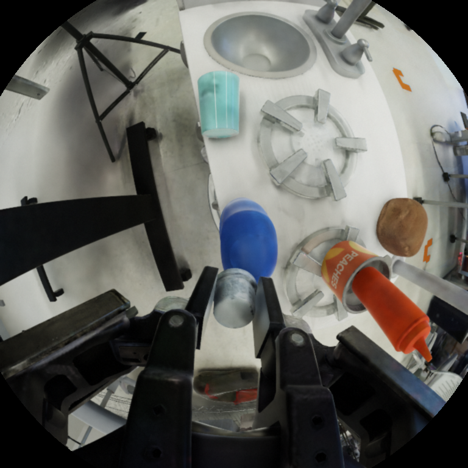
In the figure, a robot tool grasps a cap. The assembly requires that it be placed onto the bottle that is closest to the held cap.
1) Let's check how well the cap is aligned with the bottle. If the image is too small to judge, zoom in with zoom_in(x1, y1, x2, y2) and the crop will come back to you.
zoom_in(180, 220, 280, 320)
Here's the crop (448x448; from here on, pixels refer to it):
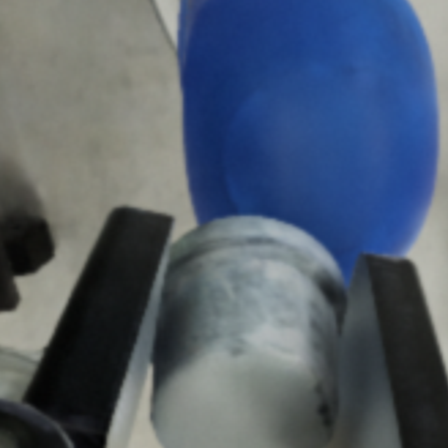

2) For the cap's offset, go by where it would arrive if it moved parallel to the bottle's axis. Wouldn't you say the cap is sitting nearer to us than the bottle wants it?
No

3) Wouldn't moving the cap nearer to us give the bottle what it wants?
Yes

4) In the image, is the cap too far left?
Yes

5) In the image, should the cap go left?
No

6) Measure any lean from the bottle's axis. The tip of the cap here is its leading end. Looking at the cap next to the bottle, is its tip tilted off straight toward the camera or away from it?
Its tip is tilted off toward the camera.
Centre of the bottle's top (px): (324, 203)
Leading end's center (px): (246, 305)
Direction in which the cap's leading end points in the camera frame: [0.02, -0.23, 0.97]
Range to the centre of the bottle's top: 11.3 cm
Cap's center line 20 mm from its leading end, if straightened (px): (249, 392)
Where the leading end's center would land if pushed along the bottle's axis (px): (245, 271)
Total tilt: 3 degrees
